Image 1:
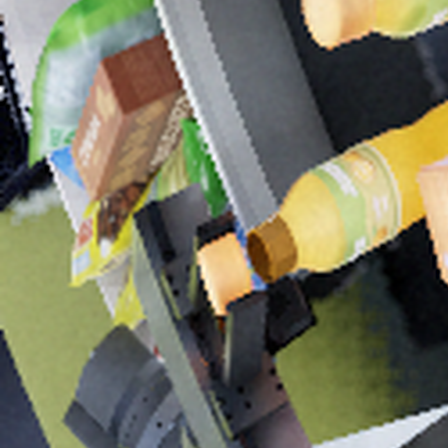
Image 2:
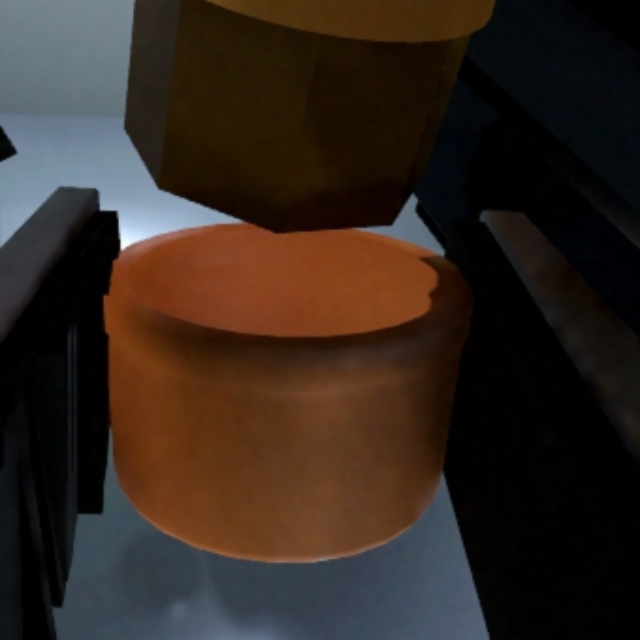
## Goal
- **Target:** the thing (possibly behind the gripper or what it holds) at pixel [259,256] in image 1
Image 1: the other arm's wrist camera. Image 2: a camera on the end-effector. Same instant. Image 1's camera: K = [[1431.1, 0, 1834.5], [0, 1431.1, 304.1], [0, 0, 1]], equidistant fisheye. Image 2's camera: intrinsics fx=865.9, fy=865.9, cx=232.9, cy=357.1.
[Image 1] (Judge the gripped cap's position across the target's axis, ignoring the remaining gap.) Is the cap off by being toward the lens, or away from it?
Away from the lens, 7.7 mm.

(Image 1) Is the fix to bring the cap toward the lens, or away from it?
Toward the lens, 7.7 mm.

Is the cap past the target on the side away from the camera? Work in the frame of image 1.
Yes

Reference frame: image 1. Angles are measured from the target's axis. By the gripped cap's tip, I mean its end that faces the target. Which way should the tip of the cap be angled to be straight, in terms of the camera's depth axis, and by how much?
Away from the camera, 17°

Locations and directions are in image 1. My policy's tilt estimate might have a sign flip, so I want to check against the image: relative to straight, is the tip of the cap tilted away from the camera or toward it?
The tip is tilted toward the camera.
